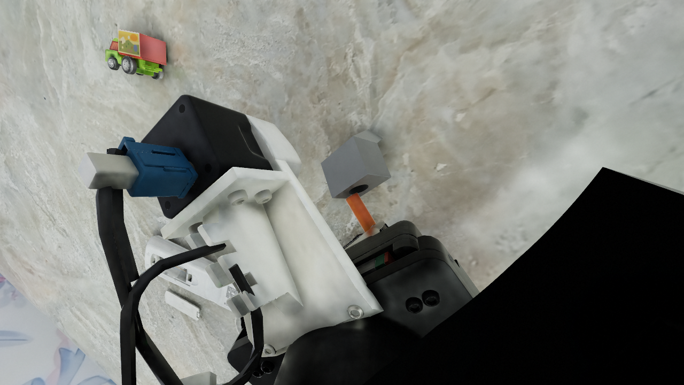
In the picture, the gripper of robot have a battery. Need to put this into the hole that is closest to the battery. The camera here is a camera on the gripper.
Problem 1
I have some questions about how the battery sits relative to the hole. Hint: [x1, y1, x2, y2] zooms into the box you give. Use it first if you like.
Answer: [300, 160, 400, 260]
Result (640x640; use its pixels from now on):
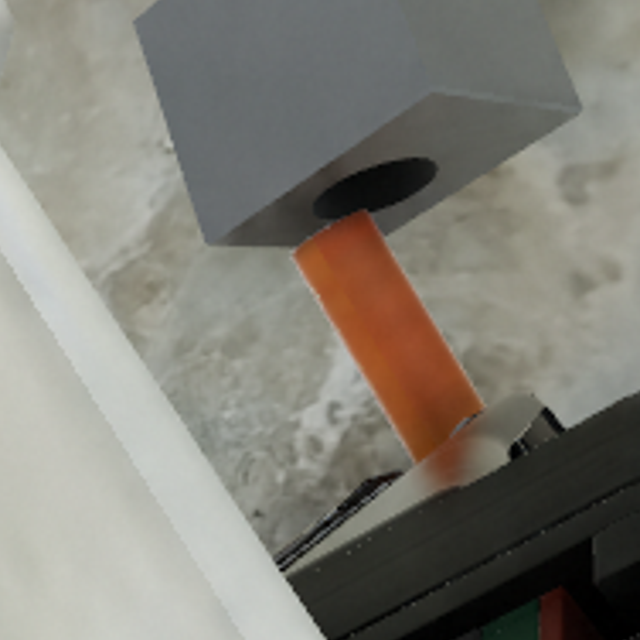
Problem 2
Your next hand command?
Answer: Swing the battery's rear end 11° left and 14° toward the camera, pivoting on its leading end. Move the battery 7 mm right. Then guide it straight in.
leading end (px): (326, 228)
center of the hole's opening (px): (374, 189)
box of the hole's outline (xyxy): [311, 157, 437, 219]
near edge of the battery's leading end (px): (326, 224)
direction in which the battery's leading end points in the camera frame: [-0.51, -0.85, 0.10]
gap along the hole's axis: 2 mm
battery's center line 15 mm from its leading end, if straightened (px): (367, 347)
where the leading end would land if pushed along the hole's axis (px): (319, 209)
